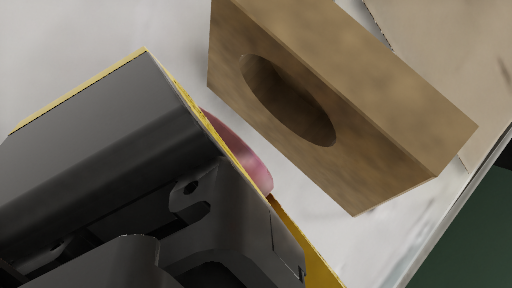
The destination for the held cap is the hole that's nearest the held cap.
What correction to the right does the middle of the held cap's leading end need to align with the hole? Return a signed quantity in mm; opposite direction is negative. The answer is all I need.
3.1
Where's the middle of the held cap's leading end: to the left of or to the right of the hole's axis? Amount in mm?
left, 3.1 mm
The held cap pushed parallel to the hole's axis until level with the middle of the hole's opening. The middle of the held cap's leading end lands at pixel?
(282, 89)
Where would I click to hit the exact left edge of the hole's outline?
(239, 57)
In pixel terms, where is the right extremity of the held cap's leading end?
(274, 187)
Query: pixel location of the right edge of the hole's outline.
(332, 146)
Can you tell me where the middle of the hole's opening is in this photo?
(286, 101)
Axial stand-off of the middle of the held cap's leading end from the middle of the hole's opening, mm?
21.0 mm
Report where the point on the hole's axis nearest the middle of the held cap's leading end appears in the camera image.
(235, 155)
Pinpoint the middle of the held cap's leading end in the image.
(229, 144)
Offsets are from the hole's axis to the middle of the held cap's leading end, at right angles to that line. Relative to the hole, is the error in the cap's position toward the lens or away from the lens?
Toward the lens
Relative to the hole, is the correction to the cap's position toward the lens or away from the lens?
Away from the lens
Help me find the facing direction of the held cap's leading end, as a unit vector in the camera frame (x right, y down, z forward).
[0.66, -0.71, 0.23]
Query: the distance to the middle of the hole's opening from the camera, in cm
16.9 cm
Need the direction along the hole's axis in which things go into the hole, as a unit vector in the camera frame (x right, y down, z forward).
[0.67, -0.71, 0.24]
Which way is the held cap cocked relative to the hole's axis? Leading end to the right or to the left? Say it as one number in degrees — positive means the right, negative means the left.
-1
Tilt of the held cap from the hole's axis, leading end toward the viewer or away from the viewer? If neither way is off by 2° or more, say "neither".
neither
